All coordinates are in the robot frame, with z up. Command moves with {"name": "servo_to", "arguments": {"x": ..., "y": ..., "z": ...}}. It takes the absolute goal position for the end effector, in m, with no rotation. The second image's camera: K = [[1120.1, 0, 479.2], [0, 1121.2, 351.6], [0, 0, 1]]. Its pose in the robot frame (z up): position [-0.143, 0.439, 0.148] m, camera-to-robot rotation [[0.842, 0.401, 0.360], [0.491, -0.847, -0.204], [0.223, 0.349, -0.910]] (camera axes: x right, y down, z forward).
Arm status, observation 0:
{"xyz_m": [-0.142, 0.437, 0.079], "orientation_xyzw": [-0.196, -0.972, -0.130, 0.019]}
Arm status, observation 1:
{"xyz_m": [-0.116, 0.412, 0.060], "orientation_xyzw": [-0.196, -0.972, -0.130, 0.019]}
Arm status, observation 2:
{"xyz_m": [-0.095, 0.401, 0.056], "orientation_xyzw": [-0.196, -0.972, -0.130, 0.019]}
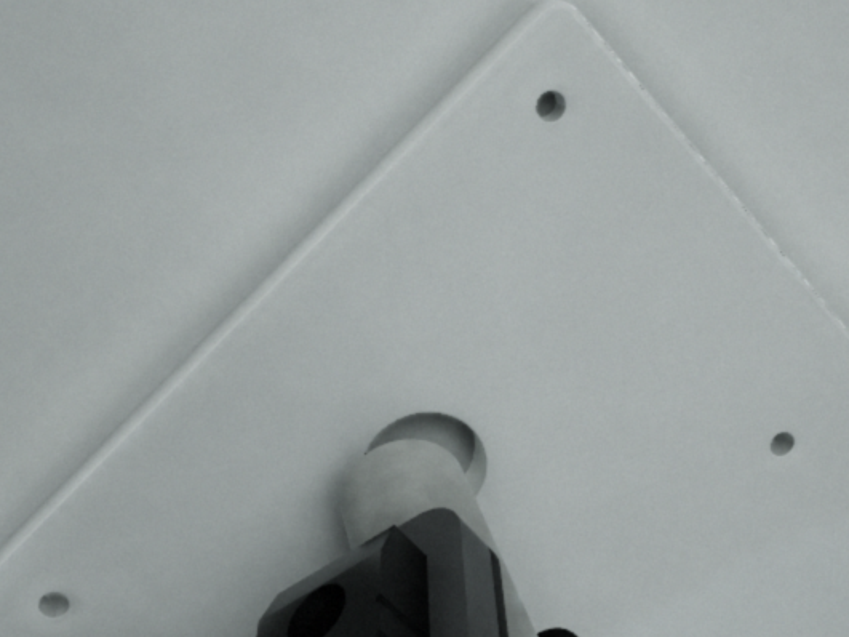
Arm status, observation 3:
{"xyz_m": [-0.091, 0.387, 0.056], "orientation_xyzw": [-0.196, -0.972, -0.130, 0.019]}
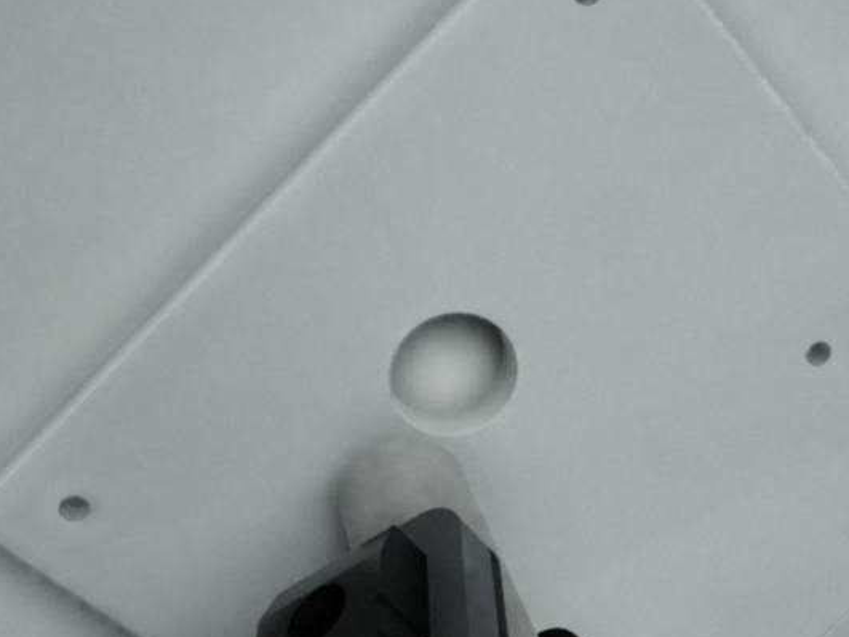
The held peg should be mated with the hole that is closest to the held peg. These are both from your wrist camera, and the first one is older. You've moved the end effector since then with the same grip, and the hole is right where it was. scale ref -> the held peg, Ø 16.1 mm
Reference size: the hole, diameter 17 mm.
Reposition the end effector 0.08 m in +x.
{"name": "servo_to", "arguments": {"x": -0.011, "y": 0.387, "z": 0.056}}
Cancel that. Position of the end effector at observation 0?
[-0.142, 0.437, 0.079]
